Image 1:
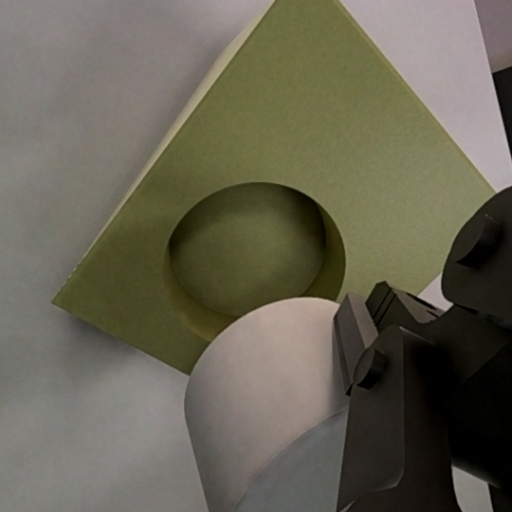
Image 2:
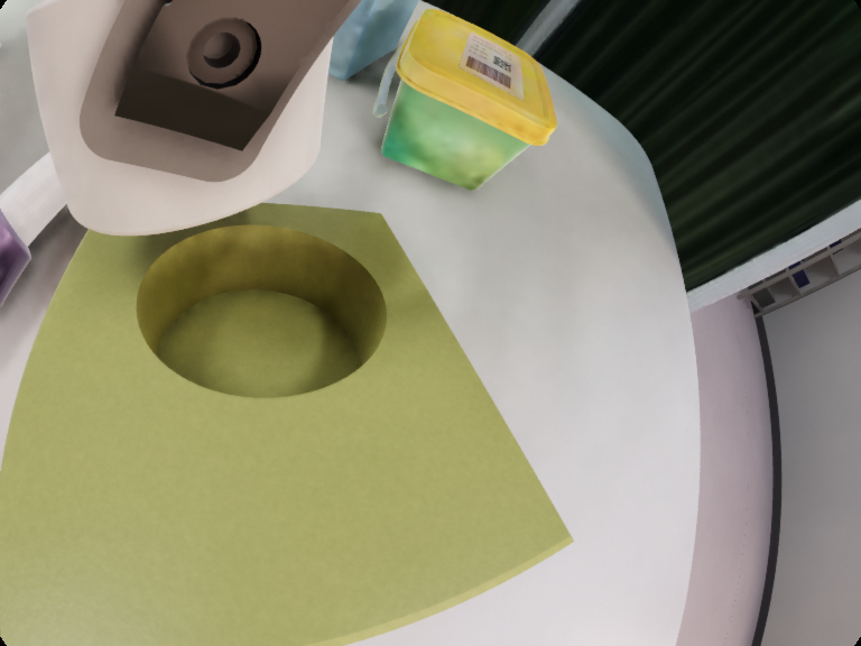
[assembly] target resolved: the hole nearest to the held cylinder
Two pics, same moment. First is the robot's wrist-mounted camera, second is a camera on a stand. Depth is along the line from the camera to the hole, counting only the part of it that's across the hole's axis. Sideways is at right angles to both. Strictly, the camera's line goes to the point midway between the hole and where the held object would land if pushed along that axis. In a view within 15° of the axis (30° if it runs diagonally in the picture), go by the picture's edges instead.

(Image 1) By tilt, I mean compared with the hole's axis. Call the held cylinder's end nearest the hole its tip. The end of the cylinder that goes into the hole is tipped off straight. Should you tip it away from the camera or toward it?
away
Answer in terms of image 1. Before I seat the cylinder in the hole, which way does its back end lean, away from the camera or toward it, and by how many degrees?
Away from the camera, by 4.2 degrees.
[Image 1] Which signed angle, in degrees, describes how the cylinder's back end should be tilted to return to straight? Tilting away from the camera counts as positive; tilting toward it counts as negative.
-4.2°
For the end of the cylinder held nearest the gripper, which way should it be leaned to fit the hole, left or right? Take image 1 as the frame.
left
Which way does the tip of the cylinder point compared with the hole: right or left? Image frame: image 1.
Left
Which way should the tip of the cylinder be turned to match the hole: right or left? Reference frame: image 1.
Right
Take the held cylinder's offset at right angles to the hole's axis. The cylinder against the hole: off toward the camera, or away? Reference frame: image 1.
away
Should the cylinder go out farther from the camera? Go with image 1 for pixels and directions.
No
